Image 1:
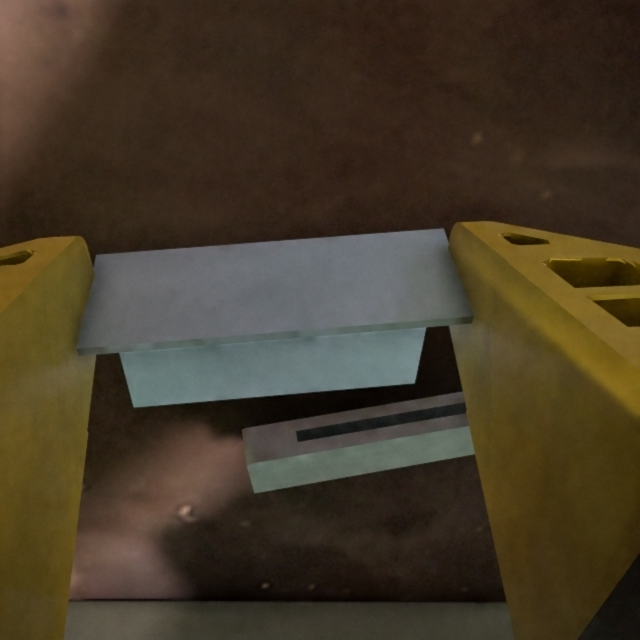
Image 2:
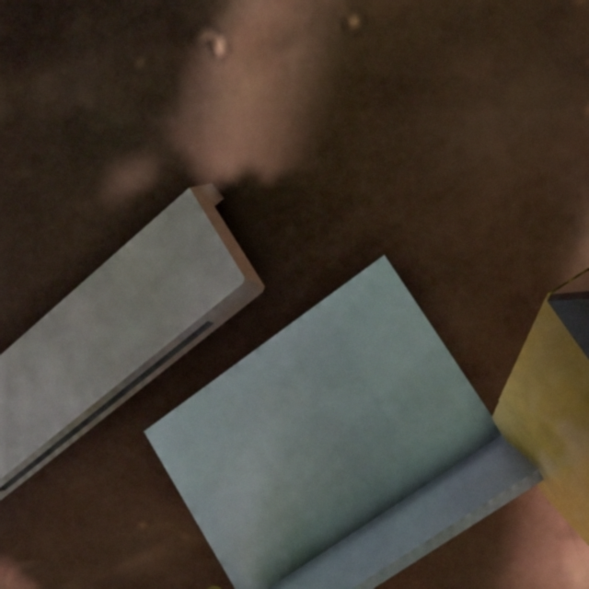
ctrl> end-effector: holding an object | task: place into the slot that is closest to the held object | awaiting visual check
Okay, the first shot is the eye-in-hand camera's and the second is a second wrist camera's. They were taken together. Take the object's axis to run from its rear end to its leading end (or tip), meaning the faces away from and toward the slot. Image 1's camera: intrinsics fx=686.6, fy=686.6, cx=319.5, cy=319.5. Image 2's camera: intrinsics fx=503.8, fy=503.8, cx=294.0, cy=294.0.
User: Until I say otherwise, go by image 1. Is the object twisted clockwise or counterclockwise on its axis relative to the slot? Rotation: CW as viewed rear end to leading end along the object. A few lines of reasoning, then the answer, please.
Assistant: Across its leading end, its midline runs from [134, 404] to [414, 380]
Matched to the slot, that would run from [133, 414] to [411, 370]
So it's rolled about 5° clockwise
Final answer: Clockwise
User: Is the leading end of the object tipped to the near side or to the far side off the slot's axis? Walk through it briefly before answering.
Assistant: Leading end at [275, 392]
30 mm back along its center line: [262, 281]
If it were straight, that would be at [267, 319]
The difference has a component of 41.2 px to the far side
At about 5.35 px/mm, that's 41.2 / 5.35 = 7.7 mm
Its rear end leans asin(7.7 / 30) = 15° that way, so its leading end points to the near side
Final answer: Near side
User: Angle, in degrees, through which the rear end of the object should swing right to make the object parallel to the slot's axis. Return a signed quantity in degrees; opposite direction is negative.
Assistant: 5
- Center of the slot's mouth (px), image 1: [434, 413]
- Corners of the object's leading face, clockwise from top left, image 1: [134, 401], [413, 377], [415, 383], [133, 407]
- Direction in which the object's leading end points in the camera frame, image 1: [0.02, 0.70, 0.72]
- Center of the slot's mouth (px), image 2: [98, 411]
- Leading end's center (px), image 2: [260, 346]
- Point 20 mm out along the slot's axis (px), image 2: [140, 511]
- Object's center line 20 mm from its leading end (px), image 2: [324, 437]
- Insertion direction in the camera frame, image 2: [-0.51, -0.78, 0.37]
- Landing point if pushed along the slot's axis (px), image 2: [243, 318]
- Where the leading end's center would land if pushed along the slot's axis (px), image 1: [277, 404]
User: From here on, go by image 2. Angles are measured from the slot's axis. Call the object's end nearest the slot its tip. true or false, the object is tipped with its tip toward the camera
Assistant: true
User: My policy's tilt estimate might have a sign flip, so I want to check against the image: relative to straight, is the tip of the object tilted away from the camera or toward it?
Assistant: The tip is tilted toward the camera.
